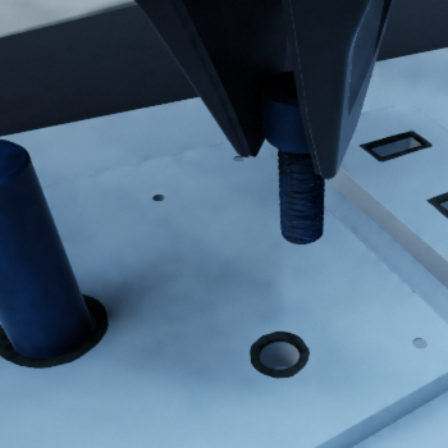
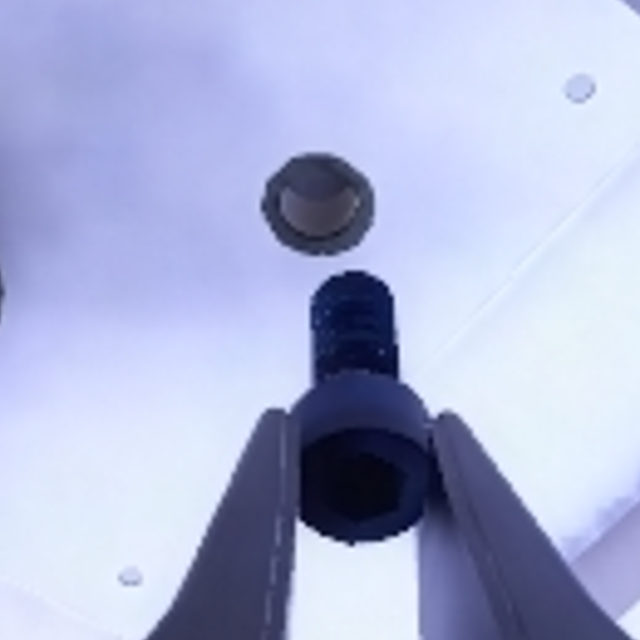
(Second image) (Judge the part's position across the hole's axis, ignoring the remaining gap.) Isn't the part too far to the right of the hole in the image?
Yes

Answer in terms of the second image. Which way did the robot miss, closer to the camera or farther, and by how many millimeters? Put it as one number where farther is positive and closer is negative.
-5.8 mm

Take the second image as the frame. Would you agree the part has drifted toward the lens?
Yes

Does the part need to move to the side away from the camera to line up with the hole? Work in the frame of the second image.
Yes
